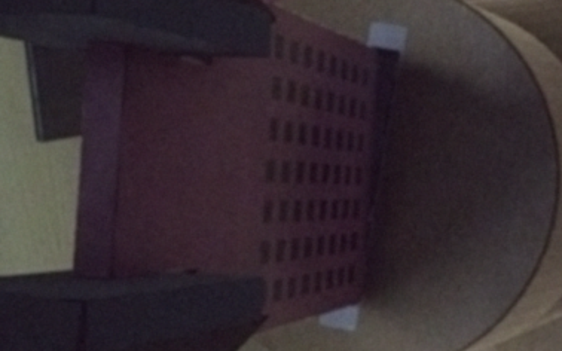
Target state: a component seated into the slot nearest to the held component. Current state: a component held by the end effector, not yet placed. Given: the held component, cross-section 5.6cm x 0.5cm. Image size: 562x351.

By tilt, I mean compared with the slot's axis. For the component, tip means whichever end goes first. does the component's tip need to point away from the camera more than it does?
no
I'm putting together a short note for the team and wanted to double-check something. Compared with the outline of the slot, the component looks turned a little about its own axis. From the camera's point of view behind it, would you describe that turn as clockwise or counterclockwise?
Counterclockwise
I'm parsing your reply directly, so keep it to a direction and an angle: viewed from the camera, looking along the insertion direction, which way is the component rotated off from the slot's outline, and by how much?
counterclockwise 6°
